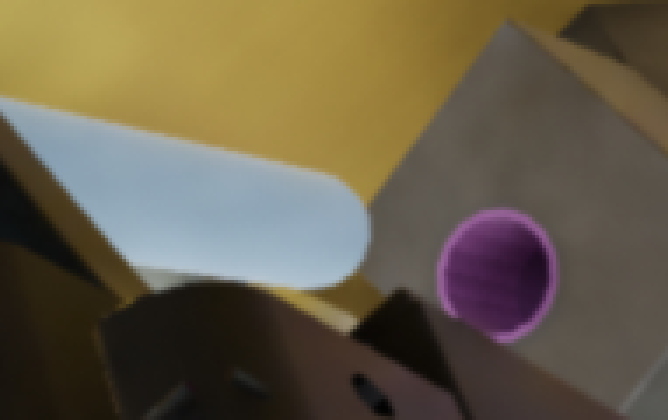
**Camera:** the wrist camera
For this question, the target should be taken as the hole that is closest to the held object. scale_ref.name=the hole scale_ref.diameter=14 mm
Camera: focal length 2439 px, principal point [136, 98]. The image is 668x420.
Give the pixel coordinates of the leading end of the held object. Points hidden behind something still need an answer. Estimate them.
[326, 233]
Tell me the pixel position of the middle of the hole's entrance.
[496, 275]
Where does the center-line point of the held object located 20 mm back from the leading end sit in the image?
[228, 214]
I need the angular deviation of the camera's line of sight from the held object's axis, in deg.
30
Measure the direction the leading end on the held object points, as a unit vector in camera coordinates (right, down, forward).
[0.56, 0.14, 0.82]
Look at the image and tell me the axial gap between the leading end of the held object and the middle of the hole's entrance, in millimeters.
34.0
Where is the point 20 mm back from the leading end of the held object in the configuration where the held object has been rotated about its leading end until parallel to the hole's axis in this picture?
[221, 207]
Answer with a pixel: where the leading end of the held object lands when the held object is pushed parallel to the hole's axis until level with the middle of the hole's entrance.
[478, 270]
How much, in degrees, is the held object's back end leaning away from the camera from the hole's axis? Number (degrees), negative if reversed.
-3
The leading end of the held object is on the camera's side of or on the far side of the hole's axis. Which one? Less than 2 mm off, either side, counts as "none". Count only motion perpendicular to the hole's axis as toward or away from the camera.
far side
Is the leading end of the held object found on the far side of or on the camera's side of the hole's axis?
far side
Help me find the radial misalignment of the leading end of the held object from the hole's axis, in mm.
2.5
